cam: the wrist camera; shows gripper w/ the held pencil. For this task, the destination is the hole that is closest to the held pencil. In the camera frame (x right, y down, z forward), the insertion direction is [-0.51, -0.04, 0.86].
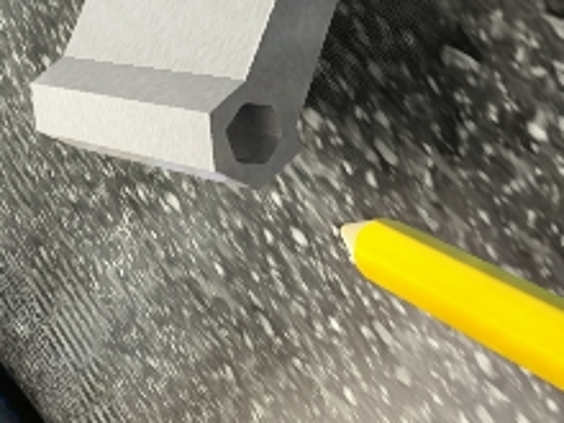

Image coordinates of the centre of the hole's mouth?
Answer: [254, 133]
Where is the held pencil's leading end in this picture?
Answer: [337, 225]
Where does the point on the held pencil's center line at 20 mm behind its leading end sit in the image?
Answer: [404, 260]
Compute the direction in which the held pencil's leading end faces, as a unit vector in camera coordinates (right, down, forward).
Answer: [-0.31, -0.08, 0.95]
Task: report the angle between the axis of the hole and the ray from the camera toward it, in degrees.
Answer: 31.7
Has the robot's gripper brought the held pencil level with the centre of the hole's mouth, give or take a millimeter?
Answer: No
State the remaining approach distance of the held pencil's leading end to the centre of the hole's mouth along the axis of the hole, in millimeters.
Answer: 25.0 mm
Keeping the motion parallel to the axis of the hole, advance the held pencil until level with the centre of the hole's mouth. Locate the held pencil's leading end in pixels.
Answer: [233, 199]
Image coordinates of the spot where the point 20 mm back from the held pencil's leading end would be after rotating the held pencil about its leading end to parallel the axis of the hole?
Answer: [437, 251]
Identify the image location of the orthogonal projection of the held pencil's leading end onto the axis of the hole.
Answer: [359, 153]
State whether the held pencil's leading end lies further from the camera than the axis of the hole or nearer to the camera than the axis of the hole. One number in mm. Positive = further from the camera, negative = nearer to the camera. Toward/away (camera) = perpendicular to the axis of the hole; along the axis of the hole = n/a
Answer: -1.0
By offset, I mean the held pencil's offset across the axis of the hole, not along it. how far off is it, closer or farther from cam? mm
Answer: closer, 1.0 mm
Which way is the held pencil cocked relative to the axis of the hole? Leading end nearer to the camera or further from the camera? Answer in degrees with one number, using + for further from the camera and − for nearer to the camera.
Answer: +11.5
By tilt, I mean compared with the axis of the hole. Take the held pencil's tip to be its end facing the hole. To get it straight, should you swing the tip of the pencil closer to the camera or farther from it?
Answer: closer
